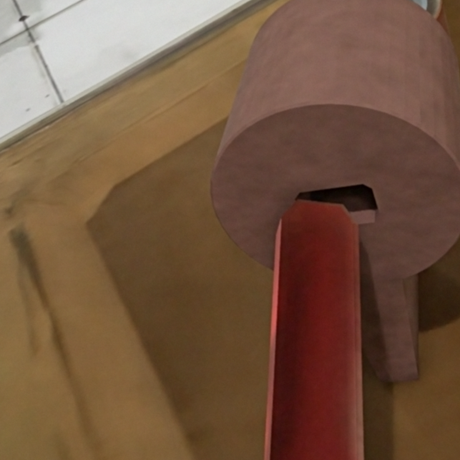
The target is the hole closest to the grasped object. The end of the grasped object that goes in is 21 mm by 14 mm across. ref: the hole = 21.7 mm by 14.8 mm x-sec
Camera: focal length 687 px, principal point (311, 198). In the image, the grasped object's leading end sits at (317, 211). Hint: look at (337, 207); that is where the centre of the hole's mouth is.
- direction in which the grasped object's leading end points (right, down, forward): [0.03, -0.84, 0.55]

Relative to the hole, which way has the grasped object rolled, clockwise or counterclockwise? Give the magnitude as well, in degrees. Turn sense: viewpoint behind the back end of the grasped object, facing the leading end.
clockwise, 27 degrees

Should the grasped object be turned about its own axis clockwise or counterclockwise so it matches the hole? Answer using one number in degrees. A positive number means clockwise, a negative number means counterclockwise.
-27
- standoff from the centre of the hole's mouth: 2.2 mm
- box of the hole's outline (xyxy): [292, 182, 381, 230]
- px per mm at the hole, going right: 3.6

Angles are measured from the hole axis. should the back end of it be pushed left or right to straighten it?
left

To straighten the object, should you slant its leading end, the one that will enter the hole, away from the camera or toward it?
away

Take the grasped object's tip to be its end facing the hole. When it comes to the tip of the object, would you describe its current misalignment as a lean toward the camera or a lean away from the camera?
Toward
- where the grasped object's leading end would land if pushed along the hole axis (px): (317, 205)

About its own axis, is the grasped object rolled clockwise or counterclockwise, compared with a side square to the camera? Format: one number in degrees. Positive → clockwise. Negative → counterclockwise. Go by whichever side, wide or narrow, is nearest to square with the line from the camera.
10
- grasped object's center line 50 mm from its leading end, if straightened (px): (294, 369)
